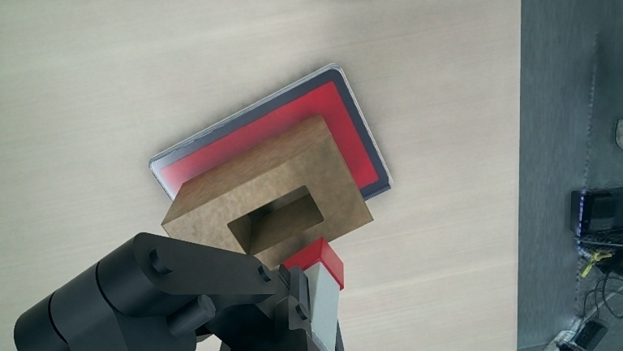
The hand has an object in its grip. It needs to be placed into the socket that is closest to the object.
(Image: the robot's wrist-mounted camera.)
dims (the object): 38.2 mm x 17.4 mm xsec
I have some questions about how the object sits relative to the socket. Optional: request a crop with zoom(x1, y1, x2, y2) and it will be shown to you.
zoom(190, 111, 430, 351)
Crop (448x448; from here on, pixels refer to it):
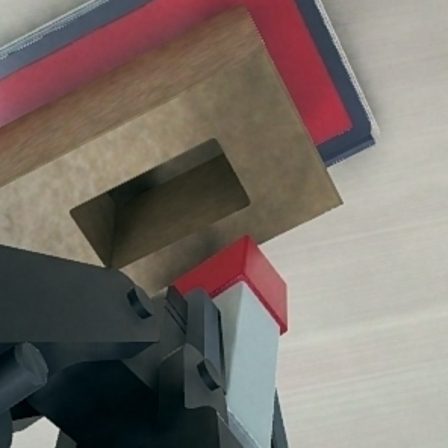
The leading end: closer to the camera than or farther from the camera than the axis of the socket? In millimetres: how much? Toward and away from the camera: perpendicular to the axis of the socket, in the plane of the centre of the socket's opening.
farther, 20.7 mm
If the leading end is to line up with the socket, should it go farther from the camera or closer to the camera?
closer
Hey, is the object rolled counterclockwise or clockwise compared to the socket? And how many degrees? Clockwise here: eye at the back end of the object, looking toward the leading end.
counterclockwise, 9.7°
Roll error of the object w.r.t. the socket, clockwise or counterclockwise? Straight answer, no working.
counterclockwise
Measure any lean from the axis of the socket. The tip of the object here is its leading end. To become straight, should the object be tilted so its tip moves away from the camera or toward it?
It should be tilted so its tip moves toward the camera.
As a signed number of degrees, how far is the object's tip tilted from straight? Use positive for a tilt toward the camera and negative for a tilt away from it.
-6.9°
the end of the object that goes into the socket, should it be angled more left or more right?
left
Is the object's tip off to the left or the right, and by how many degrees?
The right, 8.6°
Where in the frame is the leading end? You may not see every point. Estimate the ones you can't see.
(206,299)
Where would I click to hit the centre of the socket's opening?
(160,207)
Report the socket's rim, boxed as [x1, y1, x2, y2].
[67, 136, 252, 274]
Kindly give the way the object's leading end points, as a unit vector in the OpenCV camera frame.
[0.07, -0.25, 0.97]
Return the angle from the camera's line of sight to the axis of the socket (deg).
27.4°
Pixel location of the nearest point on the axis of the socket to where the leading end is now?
(161,230)
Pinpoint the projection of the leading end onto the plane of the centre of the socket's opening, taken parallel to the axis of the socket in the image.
(203,273)
